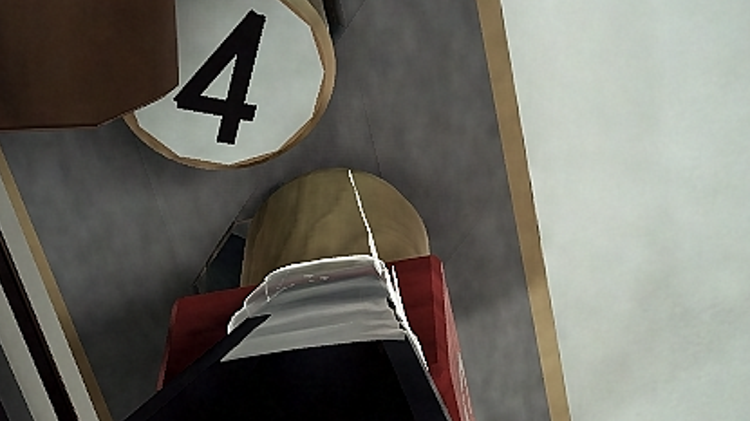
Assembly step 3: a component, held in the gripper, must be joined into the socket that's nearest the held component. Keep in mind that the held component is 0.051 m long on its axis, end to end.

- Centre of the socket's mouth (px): x=301, y=297
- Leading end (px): x=337, y=235
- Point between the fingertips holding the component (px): x=348, y=413
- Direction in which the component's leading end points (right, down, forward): [-0.01, -0.54, 0.84]
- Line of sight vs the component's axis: 33°
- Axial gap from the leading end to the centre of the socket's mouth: 2.3 mm
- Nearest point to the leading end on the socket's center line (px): x=302, y=307
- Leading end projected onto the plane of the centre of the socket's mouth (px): x=336, y=226
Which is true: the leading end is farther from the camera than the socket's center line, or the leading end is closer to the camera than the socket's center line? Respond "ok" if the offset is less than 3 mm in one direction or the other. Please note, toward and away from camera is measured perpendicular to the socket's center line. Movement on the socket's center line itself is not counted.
Closer
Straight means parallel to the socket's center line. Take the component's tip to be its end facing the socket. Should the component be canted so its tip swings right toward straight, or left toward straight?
Left
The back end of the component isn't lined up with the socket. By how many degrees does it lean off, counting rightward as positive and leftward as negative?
-7°
